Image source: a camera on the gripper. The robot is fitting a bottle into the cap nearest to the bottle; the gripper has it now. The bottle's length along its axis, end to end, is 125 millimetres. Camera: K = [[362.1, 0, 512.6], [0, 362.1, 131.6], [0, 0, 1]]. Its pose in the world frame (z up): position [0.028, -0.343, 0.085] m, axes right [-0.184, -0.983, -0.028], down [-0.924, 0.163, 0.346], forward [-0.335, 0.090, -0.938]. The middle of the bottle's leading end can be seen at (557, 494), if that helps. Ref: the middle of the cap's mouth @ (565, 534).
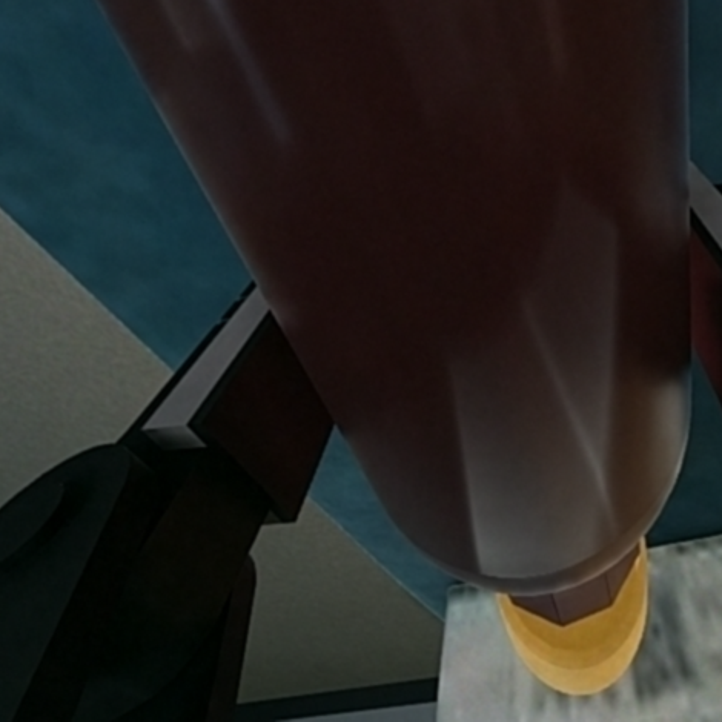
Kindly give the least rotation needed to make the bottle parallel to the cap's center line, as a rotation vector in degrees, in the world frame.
[0, 1, -3]
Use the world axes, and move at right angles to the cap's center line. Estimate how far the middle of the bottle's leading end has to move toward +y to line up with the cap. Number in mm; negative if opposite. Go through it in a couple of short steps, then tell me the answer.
Move to the right ≈ 0.5 mm, along [-0.06, -0.99, -0.10]
Move away from the viewer ≈ 6.8 mm, along [0.01, 0.10, -1.00]
y: 0.5 × -0.99 + 6.8 × 0.1 = 0.2 mm
=> 0.2
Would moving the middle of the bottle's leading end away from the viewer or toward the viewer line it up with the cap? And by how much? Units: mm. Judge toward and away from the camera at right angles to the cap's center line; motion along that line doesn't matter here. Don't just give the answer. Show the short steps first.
Leading end at (557, 494), cap at (565, 534)
Gap along the axis ≈ 33.9 mm
Pushed straight in, it lands at (568, 570)
Its miss has a component of 36.3 px toward the viewer
Scale that way ≈ 5.32 px/mm
Offset = 36.3 / 5.32 = 6.8 mm
=> away, 6.8 mm
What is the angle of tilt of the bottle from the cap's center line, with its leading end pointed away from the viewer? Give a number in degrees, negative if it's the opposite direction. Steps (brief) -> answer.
If it were straight, the bottle would be seen about 25° from end-on
It's seen about 24° from end-on
Its tail end leans 25 - 24 = 1° toward the viewer, so its leading end points away from the viewer
=> 1
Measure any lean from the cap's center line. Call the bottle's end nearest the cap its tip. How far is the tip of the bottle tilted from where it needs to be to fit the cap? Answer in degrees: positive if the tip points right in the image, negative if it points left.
+3°
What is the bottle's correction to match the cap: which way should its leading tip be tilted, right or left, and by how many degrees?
Left, 3 degrees
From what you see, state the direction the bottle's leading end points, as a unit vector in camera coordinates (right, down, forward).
[0.18, 0.92, 0.36]
